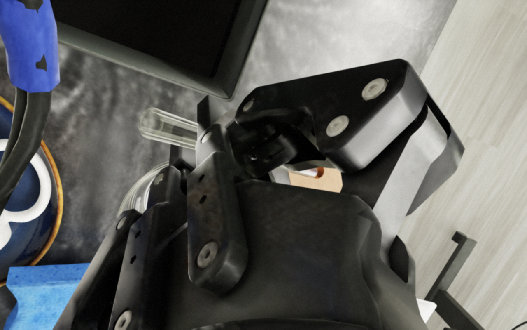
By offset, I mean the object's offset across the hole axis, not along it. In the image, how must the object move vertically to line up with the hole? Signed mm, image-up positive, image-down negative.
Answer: +3 mm

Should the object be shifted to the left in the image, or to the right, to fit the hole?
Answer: It should be shifted to the left.
